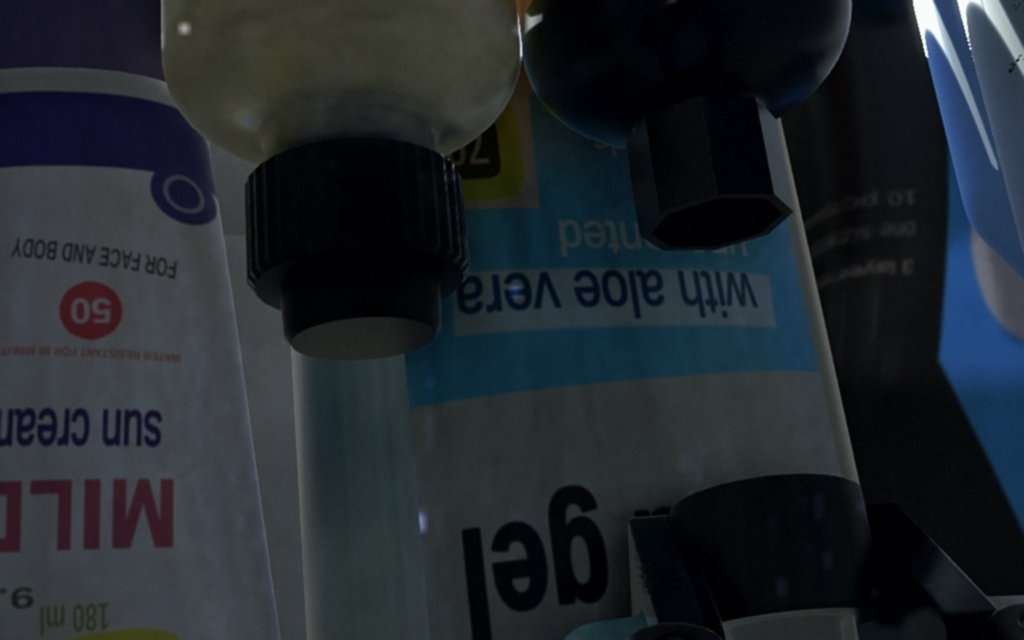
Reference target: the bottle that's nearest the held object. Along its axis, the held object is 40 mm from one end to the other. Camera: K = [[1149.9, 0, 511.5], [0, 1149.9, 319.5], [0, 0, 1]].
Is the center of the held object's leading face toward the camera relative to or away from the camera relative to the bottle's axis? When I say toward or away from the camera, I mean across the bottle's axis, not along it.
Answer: away
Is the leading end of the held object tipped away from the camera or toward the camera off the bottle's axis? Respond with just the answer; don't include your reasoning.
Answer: away
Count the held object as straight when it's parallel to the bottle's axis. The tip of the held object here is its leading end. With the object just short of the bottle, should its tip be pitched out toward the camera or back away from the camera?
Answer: Out toward the camera
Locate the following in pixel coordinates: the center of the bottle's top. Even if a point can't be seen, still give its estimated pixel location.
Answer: (716, 223)
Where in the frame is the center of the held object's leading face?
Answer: (763, 498)
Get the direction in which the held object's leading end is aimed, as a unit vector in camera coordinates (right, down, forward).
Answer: [-0.08, -0.91, 0.40]
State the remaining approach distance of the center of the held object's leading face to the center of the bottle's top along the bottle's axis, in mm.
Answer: 36 mm
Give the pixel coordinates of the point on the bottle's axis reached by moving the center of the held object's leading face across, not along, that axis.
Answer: (761, 485)
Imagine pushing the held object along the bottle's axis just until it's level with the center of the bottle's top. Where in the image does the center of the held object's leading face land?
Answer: (721, 255)
